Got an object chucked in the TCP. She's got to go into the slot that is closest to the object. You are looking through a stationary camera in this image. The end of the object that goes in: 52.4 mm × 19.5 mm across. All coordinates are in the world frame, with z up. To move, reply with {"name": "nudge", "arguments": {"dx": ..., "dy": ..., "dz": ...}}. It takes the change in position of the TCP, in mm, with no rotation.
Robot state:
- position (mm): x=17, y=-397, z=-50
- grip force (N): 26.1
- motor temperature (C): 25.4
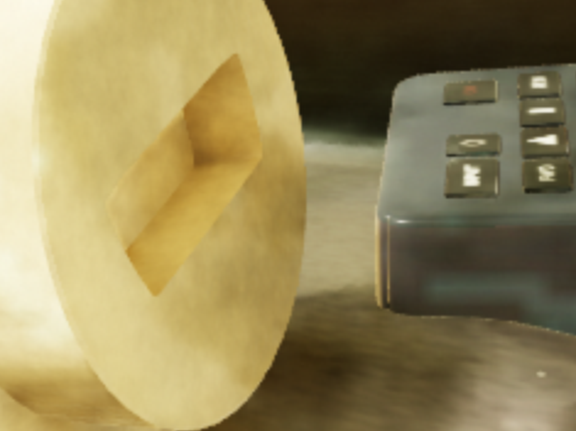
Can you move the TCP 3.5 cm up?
{"name": "nudge", "arguments": {"dx": 0, "dy": 0, "dz": 35}}
